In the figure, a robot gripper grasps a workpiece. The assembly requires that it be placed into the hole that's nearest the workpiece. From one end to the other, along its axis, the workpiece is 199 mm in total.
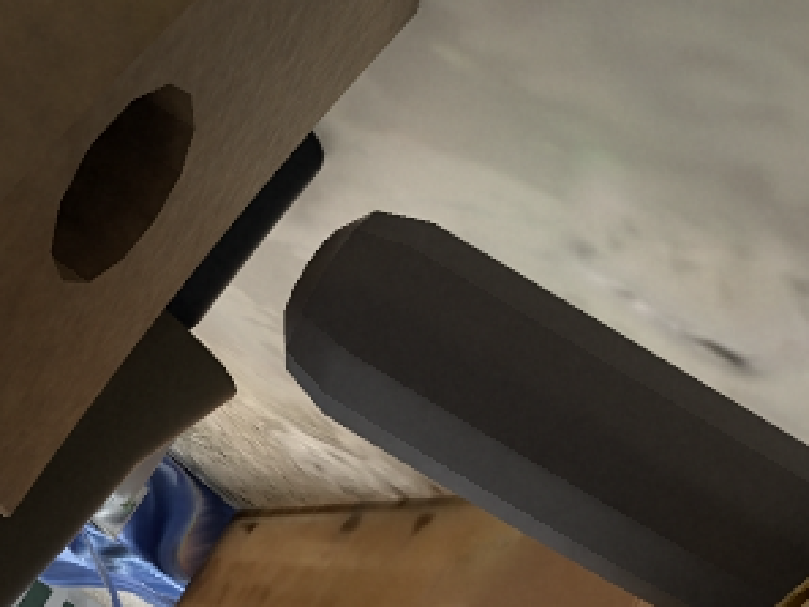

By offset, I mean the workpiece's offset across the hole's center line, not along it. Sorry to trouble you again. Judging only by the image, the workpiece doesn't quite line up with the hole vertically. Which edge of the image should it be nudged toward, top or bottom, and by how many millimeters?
Bottom, 2.6 mm
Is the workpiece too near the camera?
No
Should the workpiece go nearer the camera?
Yes
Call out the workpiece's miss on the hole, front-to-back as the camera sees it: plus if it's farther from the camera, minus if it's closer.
+2.1 mm
